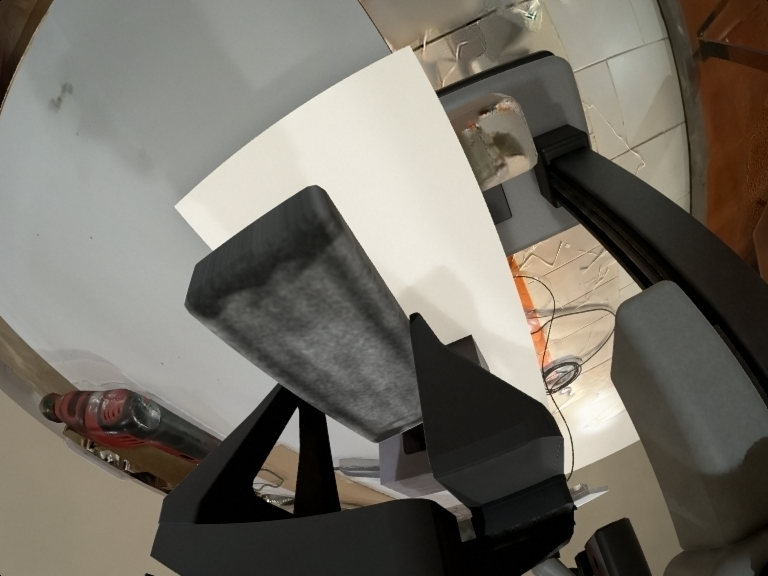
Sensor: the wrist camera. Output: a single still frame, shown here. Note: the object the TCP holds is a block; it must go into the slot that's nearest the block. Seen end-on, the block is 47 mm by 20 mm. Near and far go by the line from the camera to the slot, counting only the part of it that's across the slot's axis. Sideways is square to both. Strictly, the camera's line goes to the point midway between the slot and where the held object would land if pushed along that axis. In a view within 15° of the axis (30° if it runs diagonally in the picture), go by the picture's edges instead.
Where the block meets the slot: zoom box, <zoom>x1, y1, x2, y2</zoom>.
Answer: <zoom>120, 110, 550, 540</zoom>
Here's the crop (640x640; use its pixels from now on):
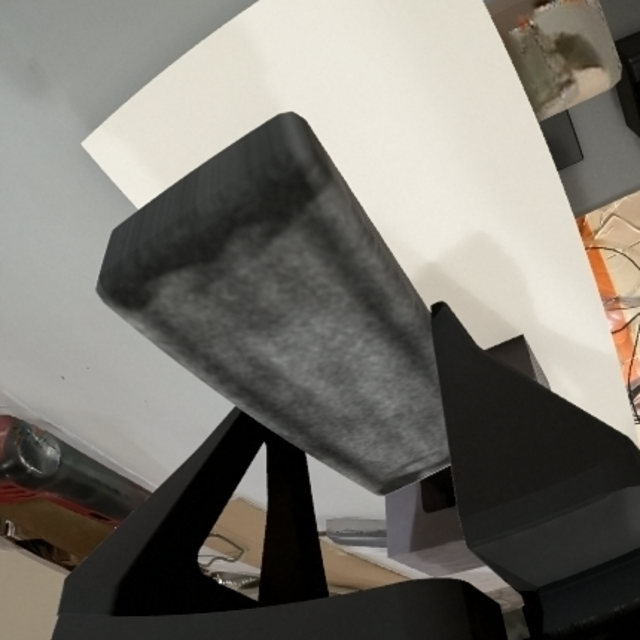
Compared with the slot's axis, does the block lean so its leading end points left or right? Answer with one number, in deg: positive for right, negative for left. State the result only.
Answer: 0
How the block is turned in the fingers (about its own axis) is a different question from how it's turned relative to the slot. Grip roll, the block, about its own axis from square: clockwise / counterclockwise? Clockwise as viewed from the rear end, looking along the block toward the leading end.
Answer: counterclockwise
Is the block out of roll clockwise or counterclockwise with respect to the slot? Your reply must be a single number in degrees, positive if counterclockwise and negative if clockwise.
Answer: 12
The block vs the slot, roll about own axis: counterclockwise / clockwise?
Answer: counterclockwise
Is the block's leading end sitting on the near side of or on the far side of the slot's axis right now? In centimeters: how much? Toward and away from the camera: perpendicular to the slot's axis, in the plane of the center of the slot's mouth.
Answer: 0.07 cm to the near side
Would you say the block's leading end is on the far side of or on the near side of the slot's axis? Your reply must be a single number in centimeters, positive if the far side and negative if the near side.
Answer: -0.07
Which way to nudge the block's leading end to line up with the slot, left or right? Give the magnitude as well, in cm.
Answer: 0.32 cm right
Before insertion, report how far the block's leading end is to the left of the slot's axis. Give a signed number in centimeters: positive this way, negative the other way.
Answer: 0.32
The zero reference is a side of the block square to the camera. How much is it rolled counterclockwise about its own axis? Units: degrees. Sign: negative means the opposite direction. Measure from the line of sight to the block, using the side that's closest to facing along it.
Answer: -22
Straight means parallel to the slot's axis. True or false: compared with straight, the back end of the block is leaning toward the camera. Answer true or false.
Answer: true
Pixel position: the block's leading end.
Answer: (432, 447)
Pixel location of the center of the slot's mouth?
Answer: (475, 475)
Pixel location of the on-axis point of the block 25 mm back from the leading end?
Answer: (402, 419)
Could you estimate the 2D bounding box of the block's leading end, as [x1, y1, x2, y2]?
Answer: [367, 394, 503, 499]
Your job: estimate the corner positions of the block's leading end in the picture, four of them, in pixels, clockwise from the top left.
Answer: (367, 452), (481, 394), (503, 439), (381, 499)
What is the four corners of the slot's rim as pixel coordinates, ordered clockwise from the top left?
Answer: (419, 470), (527, 433), (538, 479), (423, 514)
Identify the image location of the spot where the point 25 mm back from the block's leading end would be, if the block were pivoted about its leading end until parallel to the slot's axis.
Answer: (396, 413)
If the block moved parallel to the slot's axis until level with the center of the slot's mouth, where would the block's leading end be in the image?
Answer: (470, 482)
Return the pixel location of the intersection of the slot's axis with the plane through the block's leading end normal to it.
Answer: (437, 439)
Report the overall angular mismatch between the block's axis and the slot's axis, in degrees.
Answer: 8
